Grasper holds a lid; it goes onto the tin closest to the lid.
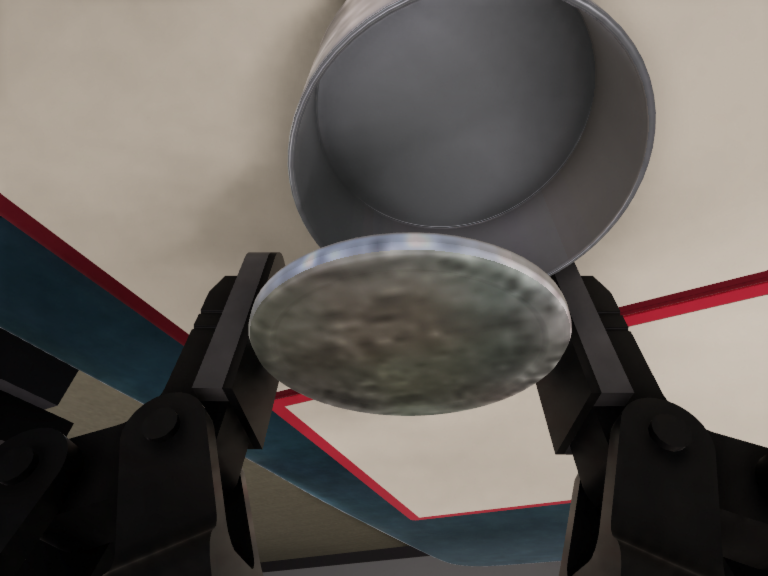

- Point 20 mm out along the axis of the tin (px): (478, 274)
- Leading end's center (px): (407, 341)

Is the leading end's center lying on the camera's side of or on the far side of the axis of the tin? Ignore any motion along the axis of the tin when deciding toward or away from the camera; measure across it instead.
Far side

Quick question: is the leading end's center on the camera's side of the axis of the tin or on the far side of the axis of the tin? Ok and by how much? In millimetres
Far side, 25.5 mm

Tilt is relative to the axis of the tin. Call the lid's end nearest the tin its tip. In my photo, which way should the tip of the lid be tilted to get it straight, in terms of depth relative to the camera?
Away from the camera

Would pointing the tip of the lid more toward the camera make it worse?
Yes

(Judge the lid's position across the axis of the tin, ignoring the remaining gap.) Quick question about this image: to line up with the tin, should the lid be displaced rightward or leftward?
It should be displaced rightward.
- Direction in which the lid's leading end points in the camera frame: [0.02, -0.78, 0.62]
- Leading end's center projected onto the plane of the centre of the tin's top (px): (406, 297)
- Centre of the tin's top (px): (463, 188)
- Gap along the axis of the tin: 11.5 mm
